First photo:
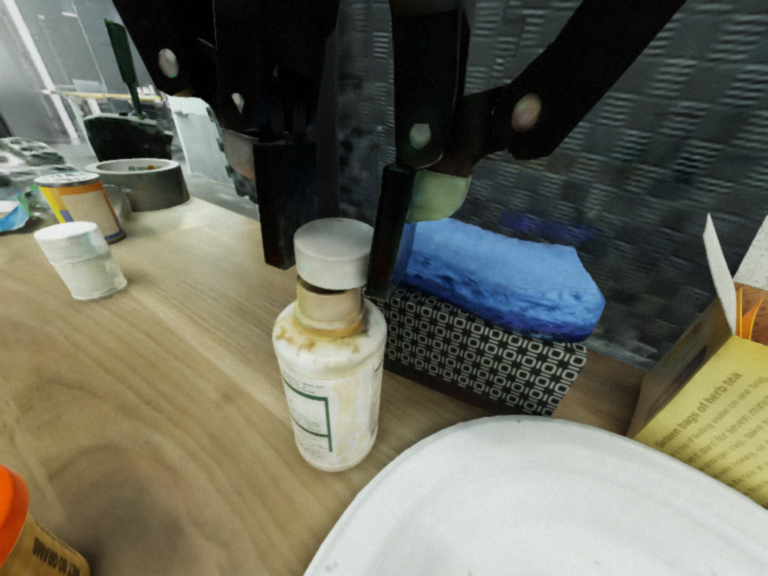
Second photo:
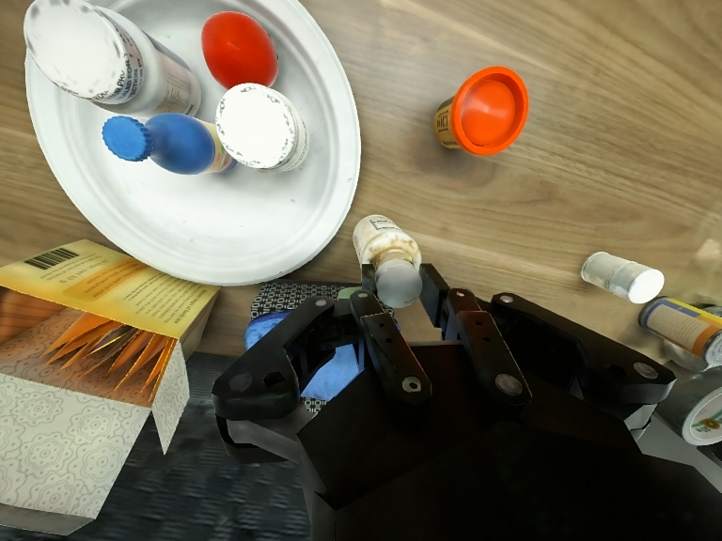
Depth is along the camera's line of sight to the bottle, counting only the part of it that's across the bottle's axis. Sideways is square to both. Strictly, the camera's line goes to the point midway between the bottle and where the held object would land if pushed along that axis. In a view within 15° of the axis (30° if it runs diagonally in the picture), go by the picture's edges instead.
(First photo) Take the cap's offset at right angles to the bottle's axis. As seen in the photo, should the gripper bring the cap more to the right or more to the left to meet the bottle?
It should bring it more to the left.
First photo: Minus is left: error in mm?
3.6 mm
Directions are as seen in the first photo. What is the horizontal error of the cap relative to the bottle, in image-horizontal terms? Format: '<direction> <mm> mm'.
right 3.6 mm
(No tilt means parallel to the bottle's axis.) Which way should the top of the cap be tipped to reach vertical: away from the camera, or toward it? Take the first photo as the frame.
away
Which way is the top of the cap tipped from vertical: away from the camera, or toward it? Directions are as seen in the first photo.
toward
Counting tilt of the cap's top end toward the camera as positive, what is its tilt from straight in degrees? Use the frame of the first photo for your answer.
5°
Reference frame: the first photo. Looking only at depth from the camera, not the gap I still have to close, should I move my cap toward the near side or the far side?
Toward the near side.
